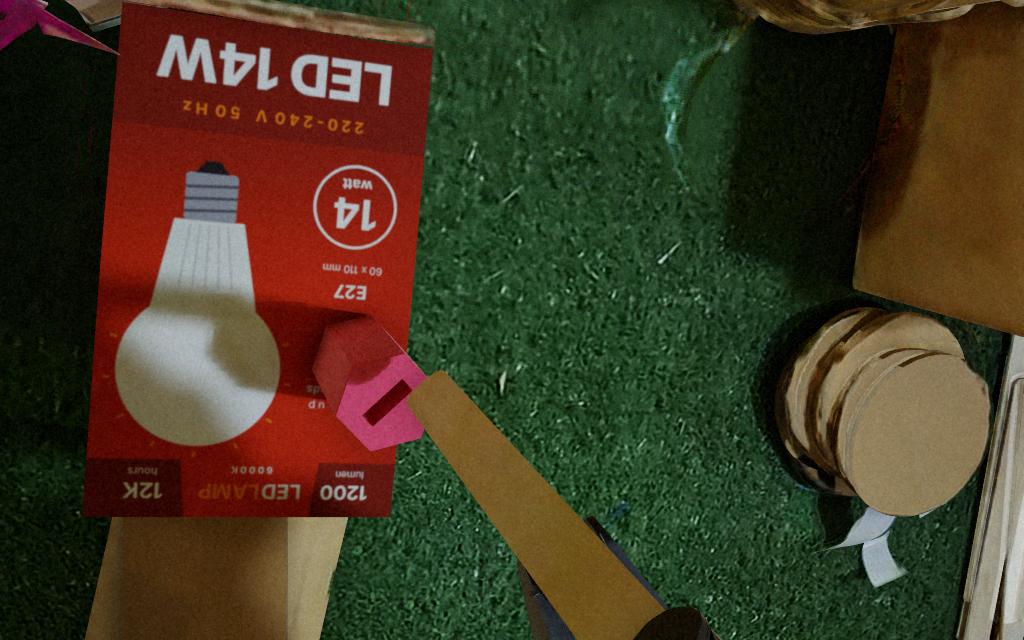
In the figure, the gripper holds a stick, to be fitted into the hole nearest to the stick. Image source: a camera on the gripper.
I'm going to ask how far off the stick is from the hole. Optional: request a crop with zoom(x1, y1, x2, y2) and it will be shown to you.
zoom(320, 260, 510, 450)
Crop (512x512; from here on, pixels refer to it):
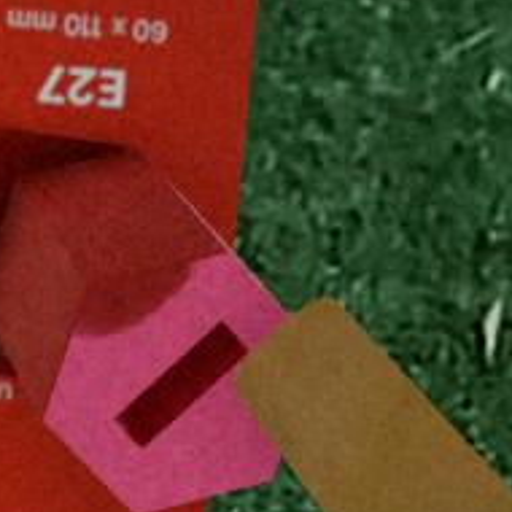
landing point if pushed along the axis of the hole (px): (250, 302)
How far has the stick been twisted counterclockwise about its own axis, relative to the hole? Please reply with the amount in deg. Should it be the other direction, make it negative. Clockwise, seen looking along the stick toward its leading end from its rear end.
-1
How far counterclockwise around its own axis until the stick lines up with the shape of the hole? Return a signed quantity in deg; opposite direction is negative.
+1
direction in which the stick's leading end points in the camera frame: [-0.30, -0.22, 0.93]
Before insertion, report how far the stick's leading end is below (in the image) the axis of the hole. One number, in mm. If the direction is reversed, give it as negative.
-6.3
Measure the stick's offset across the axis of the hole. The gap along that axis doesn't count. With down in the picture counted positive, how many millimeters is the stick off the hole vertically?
-6.3 mm
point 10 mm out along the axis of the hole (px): (206, 421)
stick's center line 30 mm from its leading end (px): (387, 468)
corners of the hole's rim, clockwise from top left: (112, 419), (221, 320), (250, 351), (141, 450)
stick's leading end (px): (282, 340)
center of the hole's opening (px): (181, 385)
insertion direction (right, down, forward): [-0.29, -0.20, 0.93]
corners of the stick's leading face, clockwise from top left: (230, 369), (317, 292), (333, 311), (247, 388)
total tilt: 1°
